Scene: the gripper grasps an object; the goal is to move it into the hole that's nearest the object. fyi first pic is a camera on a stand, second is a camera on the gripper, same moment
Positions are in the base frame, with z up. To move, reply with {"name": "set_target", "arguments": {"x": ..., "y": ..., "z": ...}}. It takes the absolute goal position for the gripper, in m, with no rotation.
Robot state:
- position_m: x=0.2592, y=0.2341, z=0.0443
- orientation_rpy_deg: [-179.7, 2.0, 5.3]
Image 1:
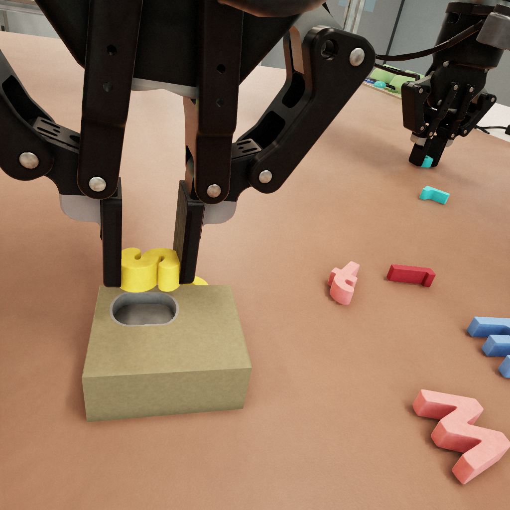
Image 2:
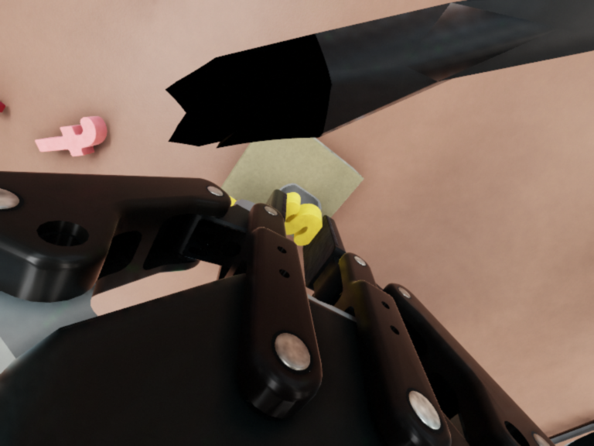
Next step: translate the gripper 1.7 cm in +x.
{"name": "set_target", "arguments": {"x": 0.2762, "y": 0.2341, "z": 0.0443}}
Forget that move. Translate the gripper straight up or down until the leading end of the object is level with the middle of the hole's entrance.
{"name": "set_target", "arguments": {"x": 0.2592, "y": 0.2341, "z": 0.0281}}
